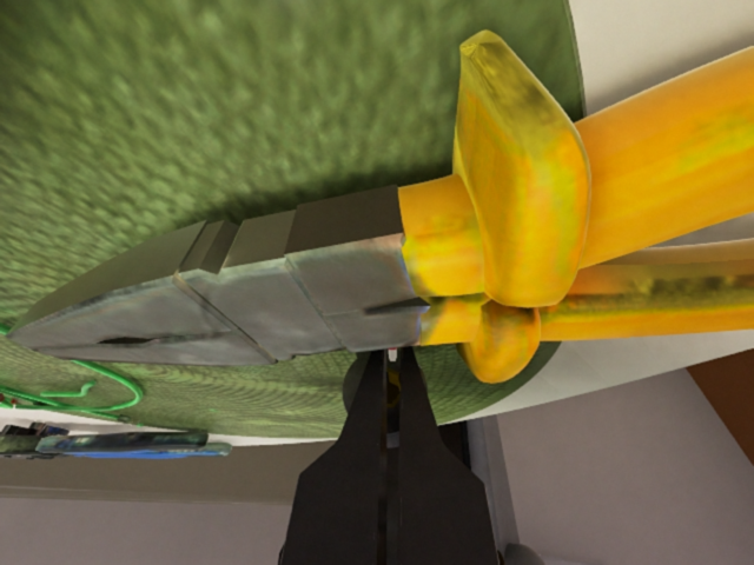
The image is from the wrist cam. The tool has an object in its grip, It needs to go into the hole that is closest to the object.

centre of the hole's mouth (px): [384, 386]
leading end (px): [392, 358]
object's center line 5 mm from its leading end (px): [392, 350]
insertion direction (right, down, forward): [0.09, 0.63, 0.77]
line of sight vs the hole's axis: 18.5 degrees
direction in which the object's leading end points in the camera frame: [0.06, 0.66, 0.75]
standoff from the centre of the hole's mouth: 0.0024 m
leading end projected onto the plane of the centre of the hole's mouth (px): [392, 362]
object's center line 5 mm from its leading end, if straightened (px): [391, 351]

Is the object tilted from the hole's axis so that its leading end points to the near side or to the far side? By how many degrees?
near side, 1.9 degrees

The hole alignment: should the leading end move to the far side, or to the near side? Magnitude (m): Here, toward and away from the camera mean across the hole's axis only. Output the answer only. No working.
near side, 0.0067 m
